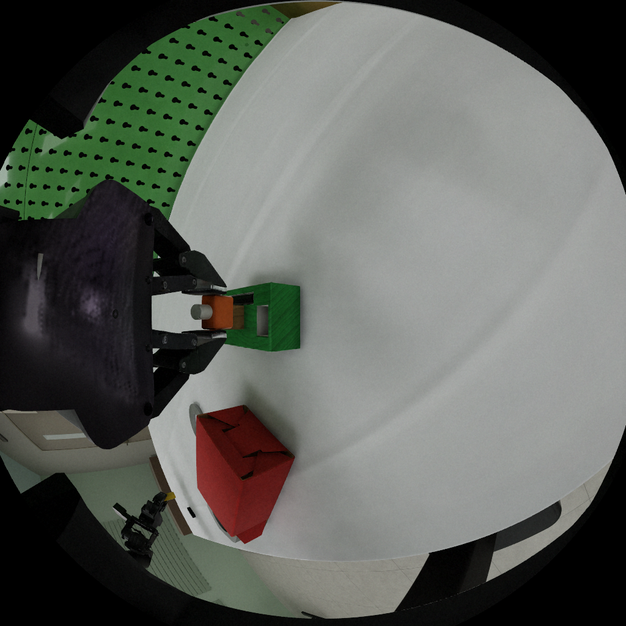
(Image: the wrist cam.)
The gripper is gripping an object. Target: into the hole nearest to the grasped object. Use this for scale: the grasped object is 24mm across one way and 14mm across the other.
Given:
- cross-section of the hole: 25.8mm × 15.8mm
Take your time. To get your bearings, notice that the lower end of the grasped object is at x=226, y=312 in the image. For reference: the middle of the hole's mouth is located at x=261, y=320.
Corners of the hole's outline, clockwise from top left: x=256, y=305, x=267, y=304, x=267, y=337, x=256, y=336
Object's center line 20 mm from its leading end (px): x=210, y=312
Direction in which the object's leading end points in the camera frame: [0.24, 0.00, 0.97]
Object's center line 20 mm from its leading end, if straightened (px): x=203, y=311
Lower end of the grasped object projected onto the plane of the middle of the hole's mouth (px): x=260, y=313

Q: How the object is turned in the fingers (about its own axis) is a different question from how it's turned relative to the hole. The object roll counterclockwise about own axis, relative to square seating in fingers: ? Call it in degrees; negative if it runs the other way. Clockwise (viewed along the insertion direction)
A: -1

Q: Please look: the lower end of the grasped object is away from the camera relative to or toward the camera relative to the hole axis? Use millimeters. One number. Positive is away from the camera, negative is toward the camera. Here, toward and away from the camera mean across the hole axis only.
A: 2.3

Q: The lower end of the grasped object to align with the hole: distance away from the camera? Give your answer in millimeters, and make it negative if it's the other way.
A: -2.3

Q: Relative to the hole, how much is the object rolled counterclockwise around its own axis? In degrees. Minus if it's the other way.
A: -2

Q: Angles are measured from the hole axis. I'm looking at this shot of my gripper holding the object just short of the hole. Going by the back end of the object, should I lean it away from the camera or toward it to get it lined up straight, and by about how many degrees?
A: Away from the camera, 27°
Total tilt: 27 degrees
